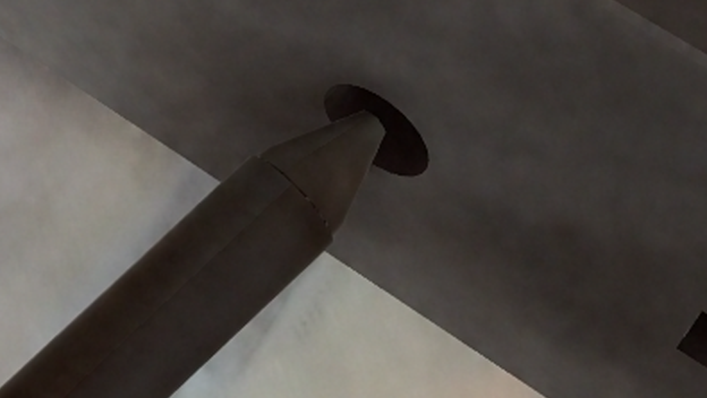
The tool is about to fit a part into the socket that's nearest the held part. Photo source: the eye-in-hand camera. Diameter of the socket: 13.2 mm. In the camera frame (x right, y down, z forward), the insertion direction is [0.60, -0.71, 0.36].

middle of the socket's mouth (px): (375, 131)
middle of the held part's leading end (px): (377, 118)
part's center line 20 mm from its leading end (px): (236, 251)
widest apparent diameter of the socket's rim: 127 px
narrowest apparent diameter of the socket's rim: 60 px
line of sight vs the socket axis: 62°
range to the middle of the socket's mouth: 19.1 cm
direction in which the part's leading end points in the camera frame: [0.72, -0.67, 0.14]
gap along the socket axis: 1.5 mm
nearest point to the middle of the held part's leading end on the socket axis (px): (367, 141)
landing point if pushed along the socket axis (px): (386, 108)
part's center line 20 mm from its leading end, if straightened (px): (261, 258)
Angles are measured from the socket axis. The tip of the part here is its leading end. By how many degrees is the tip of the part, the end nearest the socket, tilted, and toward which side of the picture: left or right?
7° to the right
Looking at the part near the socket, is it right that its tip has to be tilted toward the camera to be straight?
No
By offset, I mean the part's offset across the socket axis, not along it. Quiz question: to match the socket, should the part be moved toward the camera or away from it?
Away from it
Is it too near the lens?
Yes
